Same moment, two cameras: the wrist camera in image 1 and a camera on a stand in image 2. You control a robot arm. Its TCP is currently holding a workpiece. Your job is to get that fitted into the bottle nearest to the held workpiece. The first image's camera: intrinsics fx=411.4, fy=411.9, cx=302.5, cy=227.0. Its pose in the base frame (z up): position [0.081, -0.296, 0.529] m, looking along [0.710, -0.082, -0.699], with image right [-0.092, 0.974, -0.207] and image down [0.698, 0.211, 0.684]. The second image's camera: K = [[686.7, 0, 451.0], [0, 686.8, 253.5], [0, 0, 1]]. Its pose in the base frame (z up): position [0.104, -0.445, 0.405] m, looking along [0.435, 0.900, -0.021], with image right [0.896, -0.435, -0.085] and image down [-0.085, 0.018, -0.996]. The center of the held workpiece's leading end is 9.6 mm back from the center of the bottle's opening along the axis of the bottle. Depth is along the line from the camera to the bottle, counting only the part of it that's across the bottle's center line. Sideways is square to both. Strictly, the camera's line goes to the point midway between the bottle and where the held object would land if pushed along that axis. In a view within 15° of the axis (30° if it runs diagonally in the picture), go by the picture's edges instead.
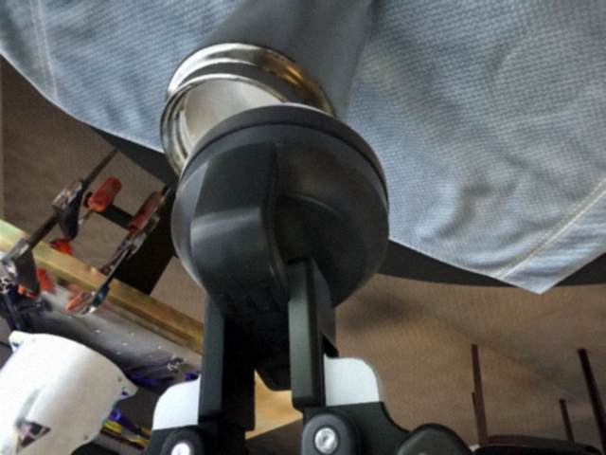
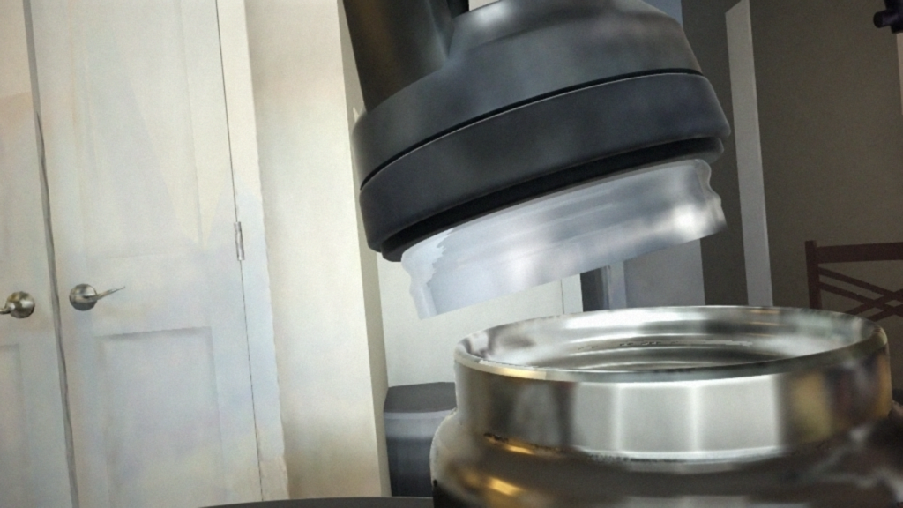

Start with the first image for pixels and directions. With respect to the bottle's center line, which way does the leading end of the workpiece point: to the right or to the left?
left
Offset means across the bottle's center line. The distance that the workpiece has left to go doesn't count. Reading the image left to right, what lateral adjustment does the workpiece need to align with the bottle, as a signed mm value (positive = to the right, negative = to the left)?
-23 mm
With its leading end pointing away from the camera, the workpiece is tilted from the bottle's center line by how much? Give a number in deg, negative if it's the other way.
+11.1
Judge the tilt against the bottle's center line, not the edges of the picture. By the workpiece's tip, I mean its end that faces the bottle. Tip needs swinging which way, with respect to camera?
Toward the camera.
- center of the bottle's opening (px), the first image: [238, 156]
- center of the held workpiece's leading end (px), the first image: [286, 180]
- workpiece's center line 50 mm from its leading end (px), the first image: [278, 258]
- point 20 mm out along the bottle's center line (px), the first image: [223, 183]
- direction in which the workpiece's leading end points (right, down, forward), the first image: [0.02, -0.60, 0.80]
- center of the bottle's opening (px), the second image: [649, 330]
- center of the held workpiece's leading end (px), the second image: [568, 277]
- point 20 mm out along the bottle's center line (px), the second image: [641, 222]
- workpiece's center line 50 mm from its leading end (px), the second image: [501, 61]
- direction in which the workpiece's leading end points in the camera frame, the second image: [0.29, 0.96, -0.07]
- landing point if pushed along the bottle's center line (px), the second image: [571, 321]
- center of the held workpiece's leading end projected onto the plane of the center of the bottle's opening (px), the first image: [291, 166]
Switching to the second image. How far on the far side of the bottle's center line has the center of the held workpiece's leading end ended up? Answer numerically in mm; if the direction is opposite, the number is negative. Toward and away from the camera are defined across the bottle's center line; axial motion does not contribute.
+19
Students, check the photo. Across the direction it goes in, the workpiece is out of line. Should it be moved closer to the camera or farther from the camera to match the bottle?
Closer
